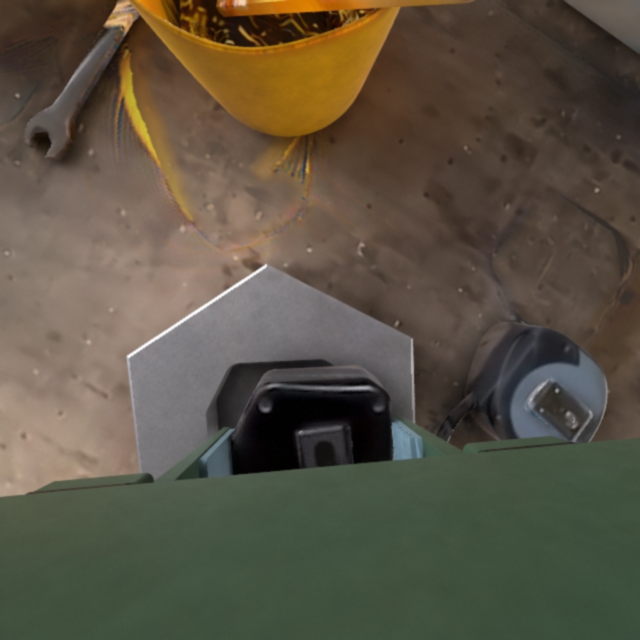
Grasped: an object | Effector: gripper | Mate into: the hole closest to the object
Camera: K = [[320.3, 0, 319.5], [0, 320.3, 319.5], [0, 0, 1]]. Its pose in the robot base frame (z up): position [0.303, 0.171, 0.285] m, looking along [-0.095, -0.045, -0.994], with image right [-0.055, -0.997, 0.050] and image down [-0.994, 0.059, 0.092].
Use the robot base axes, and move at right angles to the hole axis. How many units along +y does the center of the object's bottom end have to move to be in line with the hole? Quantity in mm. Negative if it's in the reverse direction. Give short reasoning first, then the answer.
Move right ≈ -18.4 mm, along [-0.12, -0.99, 0.00]
Move farther from the camera ≈ -0.7 mm, along [-0.99, 0.12, 0.00]
y: -18.4 × -0.99 + -0.7 × 0.12 = 18.1 mm
Answer: 18.1

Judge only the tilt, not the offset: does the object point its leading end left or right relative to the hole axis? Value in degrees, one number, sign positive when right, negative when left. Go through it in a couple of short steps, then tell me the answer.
Leading end at (312, 431)
30 mm back along its center line: (314, 460)
If it were straight, that would be at (314, 461)
The difference has a component of 0.2 px left
At about 2.29 px/mm, that's 0.2 / 2.29 = 0.1 mm
Its tail end leans asin(0.1 / 30) = 0° that way
Answer: 0

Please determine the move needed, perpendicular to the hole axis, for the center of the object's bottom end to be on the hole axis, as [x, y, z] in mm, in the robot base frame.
[2.9, 18.1, 0.0]

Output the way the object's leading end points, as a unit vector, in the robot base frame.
[-0.01, 0.00, -1.00]

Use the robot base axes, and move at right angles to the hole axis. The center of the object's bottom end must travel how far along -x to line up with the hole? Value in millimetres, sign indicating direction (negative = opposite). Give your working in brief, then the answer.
Move right ≈ -18.4 mm, along [-0.12, -0.99, 0.00]
Move farther from the camera ≈ -0.7 mm, along [-0.99, 0.12, 0.00]
x: -18.4 × -0.12 + -0.7 × -0.99 = 2.9 mm
Answer: -2.9

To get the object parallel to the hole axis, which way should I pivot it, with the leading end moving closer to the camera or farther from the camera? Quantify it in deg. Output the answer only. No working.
0°
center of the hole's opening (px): (277, 426)
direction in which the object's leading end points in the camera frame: [-0.05, -0.09, 1.00]
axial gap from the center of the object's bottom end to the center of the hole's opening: 2.0 mm
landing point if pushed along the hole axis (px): (312, 429)
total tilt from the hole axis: 0°
